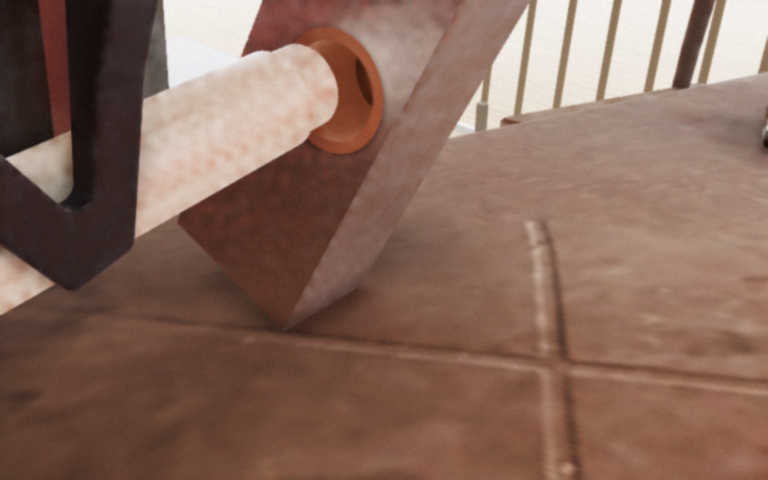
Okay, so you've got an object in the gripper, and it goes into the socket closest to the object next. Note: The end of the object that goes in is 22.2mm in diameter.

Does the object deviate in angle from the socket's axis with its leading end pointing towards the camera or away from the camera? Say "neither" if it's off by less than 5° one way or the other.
towards
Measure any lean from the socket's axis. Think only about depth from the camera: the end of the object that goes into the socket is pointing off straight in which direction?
Toward the camera
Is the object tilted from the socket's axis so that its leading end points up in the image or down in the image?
up
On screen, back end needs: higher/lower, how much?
Higher, 8°
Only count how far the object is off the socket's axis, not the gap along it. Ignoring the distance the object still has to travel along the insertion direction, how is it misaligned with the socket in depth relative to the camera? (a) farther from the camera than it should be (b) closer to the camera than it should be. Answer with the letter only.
b
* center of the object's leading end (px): [308, 83]
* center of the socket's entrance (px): [331, 91]
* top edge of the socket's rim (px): [316, 41]
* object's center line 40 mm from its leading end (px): [171, 151]
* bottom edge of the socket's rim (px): [345, 141]
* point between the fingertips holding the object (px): [62, 248]
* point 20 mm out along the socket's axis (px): [274, 109]
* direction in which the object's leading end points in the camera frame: [0.63, -0.45, 0.64]
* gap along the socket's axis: 8 mm
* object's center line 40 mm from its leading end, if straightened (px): [175, 120]
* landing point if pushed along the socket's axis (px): [330, 76]
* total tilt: 11°
